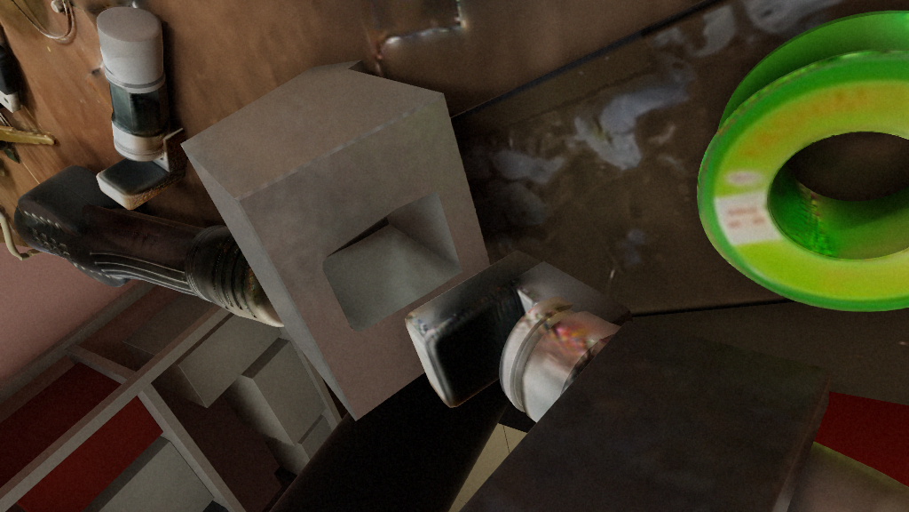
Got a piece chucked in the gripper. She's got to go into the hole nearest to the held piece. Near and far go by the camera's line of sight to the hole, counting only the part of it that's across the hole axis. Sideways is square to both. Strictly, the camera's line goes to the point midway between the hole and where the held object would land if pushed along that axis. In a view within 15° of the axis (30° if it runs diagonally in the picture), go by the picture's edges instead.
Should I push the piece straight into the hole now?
Not yet. Tilt the piece's back end 6° away from the viewer, pivoting on its leading end. Shift the piece 3 mm toward the viewer. Then push it straight in.

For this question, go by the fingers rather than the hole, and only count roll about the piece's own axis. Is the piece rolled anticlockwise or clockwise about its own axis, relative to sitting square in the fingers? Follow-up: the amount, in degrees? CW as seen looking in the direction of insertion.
1° clockwise

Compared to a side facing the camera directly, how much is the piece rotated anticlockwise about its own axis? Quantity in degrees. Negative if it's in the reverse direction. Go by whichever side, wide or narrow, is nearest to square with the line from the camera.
-28

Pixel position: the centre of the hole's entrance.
x=395, y=264

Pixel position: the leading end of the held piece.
x=470, y=317

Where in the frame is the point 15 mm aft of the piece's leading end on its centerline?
x=516, y=352

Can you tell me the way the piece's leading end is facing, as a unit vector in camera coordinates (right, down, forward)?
[-0.50, -0.30, 0.81]

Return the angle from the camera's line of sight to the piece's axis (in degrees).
41

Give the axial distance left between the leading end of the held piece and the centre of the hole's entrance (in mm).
25

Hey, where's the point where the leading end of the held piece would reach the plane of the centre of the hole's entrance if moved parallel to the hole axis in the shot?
x=406, y=269

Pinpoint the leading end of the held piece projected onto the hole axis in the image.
x=459, y=311
